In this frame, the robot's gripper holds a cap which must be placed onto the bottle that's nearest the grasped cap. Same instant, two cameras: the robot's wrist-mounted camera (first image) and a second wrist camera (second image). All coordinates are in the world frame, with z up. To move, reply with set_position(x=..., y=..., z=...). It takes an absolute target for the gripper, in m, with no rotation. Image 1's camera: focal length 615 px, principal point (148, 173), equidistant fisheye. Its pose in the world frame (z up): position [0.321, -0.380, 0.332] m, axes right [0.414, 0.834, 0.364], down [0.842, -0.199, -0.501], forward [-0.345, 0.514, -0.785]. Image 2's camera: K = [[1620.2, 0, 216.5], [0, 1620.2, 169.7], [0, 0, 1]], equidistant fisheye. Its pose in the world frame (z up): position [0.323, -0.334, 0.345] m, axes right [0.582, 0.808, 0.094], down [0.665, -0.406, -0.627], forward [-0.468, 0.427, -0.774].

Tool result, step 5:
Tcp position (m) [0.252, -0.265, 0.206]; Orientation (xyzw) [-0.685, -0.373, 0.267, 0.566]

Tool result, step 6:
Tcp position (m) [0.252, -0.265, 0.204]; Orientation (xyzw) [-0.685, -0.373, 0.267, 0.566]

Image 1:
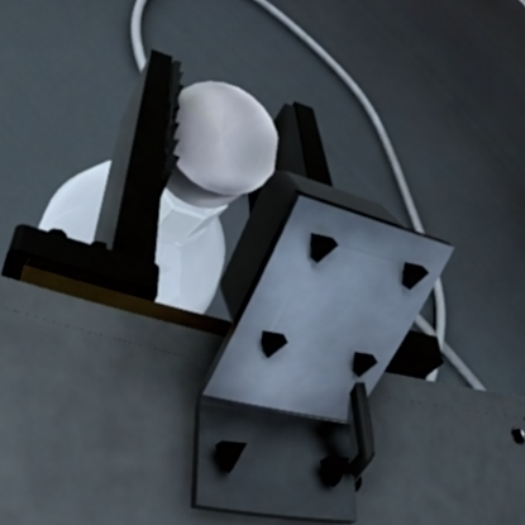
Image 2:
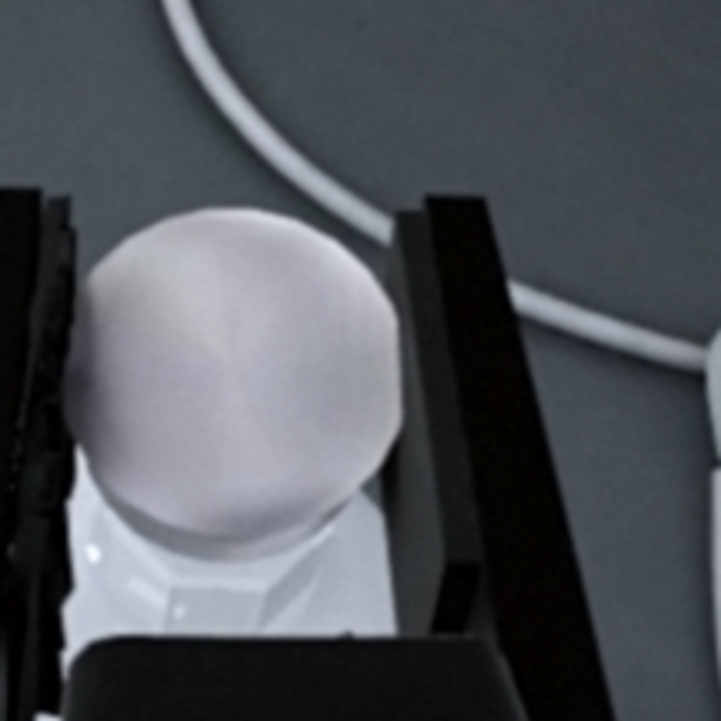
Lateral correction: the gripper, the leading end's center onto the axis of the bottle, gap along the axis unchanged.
set_position(x=0.256, y=-0.268, z=0.204)
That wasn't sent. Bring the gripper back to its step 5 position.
set_position(x=0.252, y=-0.265, z=0.206)
